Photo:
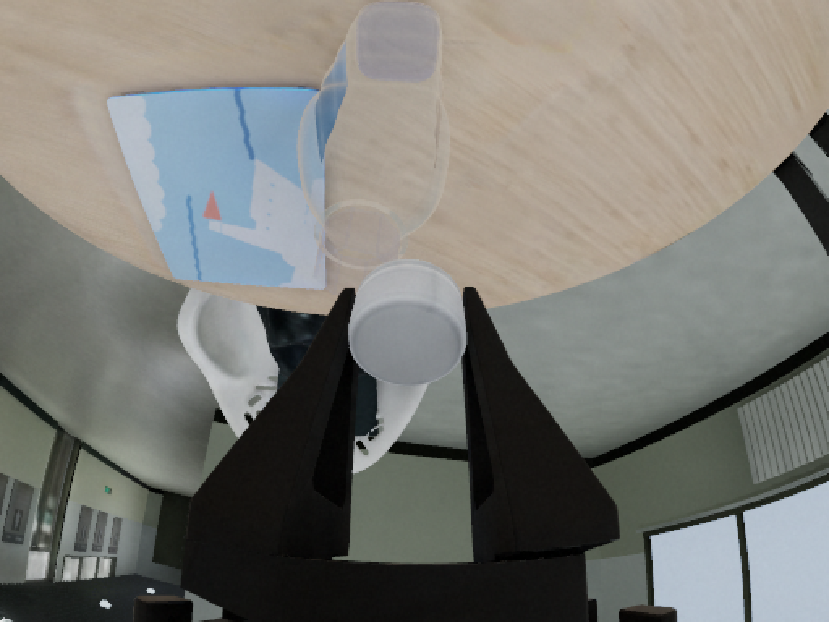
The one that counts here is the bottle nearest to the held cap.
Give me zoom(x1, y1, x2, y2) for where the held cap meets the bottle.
zoom(260, 170, 560, 470)
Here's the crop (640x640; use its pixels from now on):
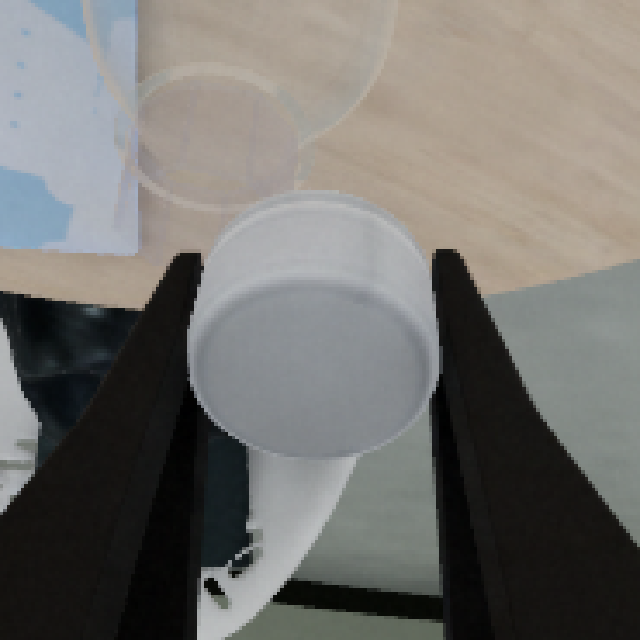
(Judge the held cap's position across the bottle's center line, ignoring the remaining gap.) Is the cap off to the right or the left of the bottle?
It's off to the right.
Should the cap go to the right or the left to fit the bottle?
It should go to the left.
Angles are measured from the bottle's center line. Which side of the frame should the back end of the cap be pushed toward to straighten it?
Right
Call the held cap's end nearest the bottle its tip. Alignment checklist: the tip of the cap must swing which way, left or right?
left
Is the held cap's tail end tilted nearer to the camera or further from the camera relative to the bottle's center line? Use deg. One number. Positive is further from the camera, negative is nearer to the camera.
-20
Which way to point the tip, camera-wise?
Toward the camera.
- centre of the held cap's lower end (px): x=317, y=279
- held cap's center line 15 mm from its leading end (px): x=313, y=345
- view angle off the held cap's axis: 35°
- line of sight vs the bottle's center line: 52°
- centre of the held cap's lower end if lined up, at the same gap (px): x=193, y=264
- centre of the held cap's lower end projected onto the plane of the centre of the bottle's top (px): x=319, y=240
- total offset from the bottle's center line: 17.9 mm
